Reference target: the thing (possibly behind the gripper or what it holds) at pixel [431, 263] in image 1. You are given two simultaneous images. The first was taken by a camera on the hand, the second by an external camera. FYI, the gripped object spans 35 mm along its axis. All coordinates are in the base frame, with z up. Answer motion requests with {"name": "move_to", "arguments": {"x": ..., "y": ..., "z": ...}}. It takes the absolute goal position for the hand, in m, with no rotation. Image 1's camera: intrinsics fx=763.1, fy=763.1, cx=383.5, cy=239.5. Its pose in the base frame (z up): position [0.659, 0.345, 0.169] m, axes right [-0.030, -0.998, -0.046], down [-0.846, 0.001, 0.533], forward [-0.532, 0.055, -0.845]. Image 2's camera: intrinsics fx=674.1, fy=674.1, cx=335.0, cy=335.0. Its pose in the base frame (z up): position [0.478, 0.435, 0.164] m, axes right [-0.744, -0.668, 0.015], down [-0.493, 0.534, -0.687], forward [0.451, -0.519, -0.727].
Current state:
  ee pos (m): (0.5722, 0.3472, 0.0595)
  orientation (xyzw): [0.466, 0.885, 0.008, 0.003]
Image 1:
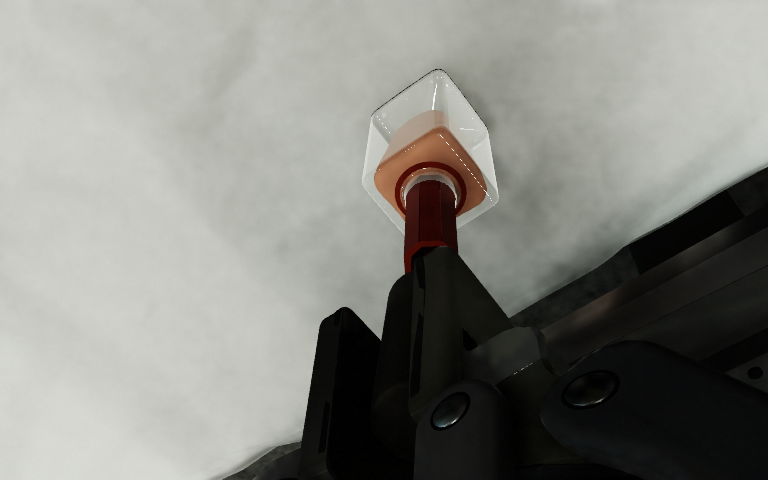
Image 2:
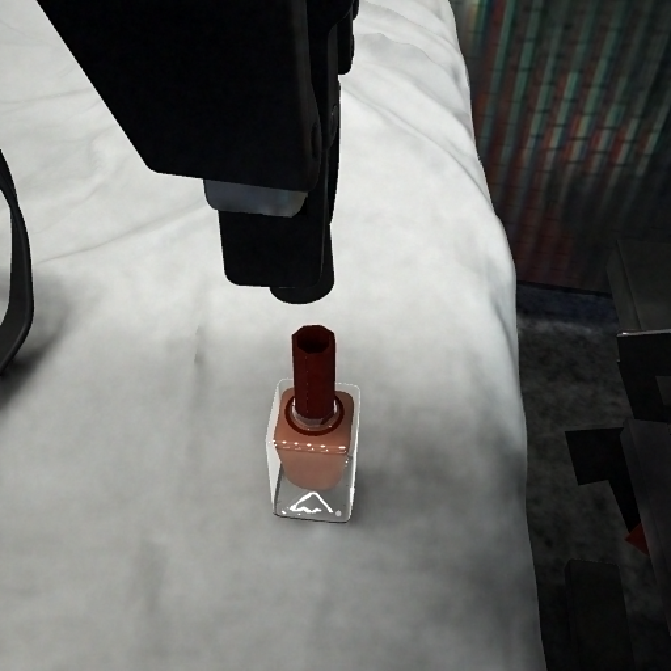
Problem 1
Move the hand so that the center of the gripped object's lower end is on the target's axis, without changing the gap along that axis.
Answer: {"name": "move_to", "arguments": {"x": 0.5686, "y": 0.3469, "z": 0.0595}}

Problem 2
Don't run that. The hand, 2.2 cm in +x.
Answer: {"name": "move_to", "arguments": {"x": 0.5942, "y": 0.3472, "z": 0.0595}}

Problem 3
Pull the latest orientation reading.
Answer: [0.466, 0.885, 0.008, 0.003]
